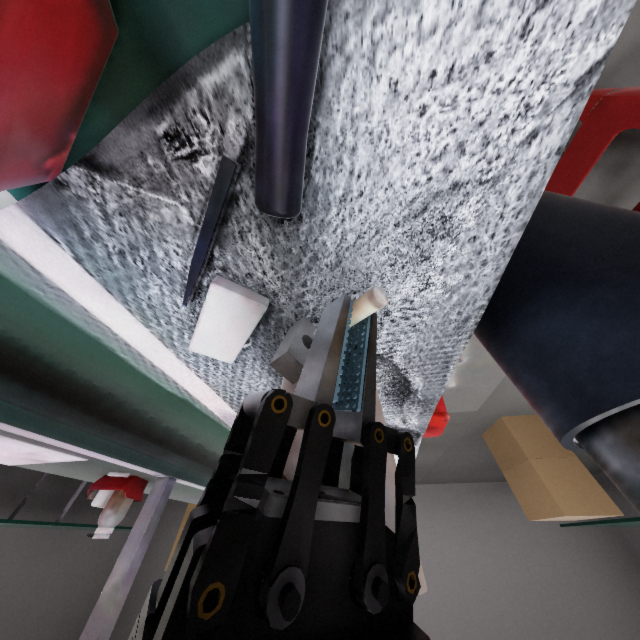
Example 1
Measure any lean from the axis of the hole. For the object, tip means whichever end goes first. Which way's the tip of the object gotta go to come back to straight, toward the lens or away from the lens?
Toward

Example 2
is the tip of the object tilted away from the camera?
yes

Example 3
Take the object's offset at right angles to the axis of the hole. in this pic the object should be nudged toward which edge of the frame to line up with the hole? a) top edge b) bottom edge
a

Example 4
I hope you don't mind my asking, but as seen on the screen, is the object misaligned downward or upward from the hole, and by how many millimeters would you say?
Downward, 1.5 mm

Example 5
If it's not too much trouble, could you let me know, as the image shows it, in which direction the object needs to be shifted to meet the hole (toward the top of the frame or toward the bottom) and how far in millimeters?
Toward the top of the frame, 1.5 mm

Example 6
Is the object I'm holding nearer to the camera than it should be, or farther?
It's nearer than it should be.

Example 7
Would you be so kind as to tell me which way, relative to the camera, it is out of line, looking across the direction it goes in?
Toward the camera
